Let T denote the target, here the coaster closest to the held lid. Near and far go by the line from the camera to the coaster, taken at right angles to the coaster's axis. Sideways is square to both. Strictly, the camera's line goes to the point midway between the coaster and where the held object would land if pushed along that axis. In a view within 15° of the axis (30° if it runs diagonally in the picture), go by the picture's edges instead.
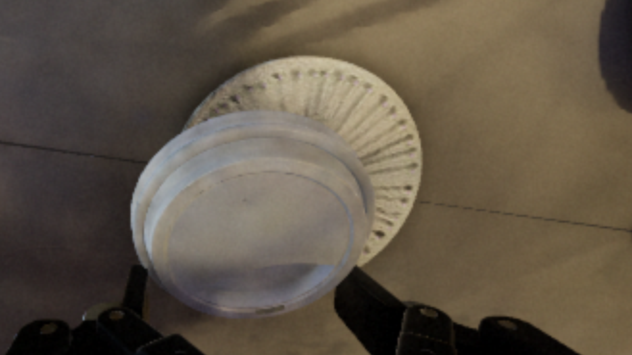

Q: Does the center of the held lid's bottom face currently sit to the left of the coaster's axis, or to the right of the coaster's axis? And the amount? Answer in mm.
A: 21.7 mm left
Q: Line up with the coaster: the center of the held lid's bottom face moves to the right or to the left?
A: right
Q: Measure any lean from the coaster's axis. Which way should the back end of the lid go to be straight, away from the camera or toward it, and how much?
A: Toward the camera, 12 degrees.
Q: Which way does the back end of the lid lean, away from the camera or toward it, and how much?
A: Away from the camera, 12 degrees.
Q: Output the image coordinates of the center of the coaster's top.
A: (292, 189)
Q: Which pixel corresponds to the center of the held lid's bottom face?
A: (247, 220)
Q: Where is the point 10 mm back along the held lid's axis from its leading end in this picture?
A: (251, 237)
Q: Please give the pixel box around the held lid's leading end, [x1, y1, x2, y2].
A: [131, 110, 368, 297]
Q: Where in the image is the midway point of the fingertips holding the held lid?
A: (236, 275)
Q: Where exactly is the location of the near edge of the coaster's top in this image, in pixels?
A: (235, 76)
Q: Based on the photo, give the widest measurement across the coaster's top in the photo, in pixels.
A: 262
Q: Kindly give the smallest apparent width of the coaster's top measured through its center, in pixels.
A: 227
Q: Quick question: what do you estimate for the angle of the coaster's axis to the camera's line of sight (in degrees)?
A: 26
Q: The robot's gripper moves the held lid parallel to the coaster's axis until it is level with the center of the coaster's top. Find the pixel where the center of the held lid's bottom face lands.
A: (241, 204)
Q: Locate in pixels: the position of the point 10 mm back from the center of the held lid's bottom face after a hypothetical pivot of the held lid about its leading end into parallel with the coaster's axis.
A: (251, 232)
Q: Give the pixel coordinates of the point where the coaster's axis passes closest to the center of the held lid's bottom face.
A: (303, 204)
